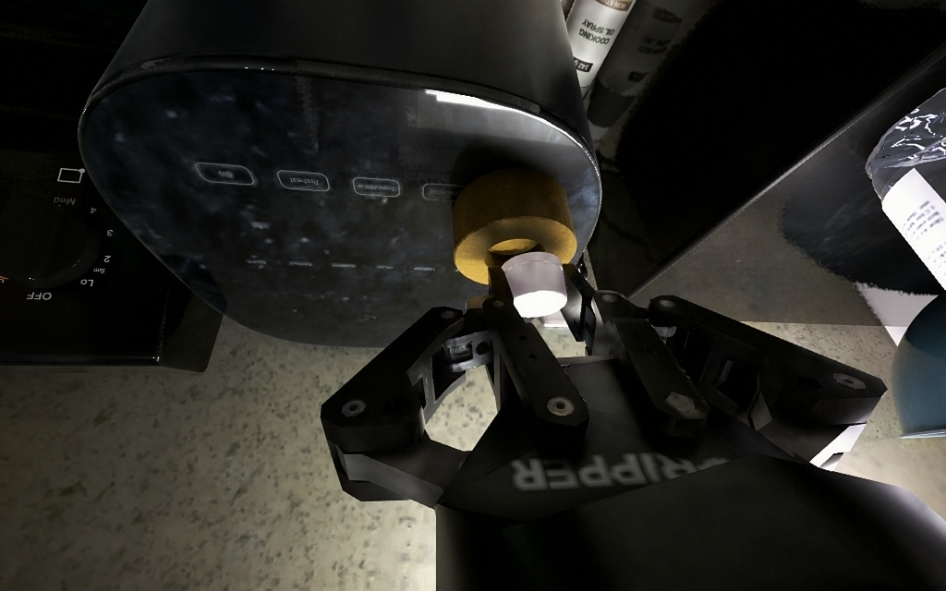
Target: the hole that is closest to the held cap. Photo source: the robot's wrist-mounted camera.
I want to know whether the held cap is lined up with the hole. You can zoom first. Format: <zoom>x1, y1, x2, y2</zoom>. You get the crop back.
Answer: <zoom>440, 160, 630, 350</zoom>
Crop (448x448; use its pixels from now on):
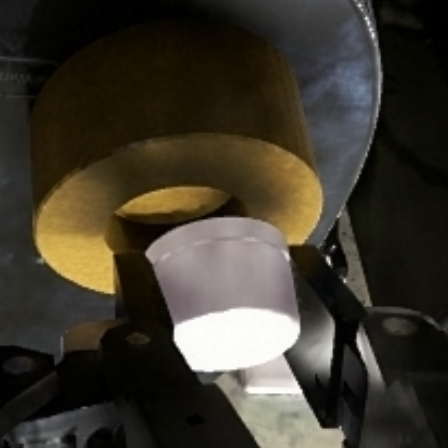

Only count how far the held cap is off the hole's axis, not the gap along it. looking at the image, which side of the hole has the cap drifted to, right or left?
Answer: right

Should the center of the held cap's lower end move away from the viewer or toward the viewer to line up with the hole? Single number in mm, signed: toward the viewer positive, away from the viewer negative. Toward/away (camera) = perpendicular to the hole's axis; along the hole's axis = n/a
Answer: -3.1

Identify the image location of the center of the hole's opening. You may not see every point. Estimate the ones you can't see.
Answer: [176, 230]

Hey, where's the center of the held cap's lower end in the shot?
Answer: [214, 255]

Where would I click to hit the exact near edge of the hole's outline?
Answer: [169, 187]

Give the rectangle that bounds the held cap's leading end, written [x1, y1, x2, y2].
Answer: [142, 216, 286, 289]

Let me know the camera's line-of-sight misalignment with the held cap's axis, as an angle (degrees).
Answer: 60.7°

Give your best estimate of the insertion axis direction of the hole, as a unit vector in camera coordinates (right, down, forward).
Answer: [-0.05, -0.89, 0.46]

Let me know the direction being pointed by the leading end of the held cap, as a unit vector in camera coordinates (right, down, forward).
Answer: [-0.05, -0.90, 0.44]

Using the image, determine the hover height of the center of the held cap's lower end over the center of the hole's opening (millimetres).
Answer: 9.5 mm

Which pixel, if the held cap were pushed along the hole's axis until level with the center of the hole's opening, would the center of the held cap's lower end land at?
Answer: [208, 216]

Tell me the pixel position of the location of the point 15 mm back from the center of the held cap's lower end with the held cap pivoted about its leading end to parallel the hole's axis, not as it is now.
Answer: [224, 321]
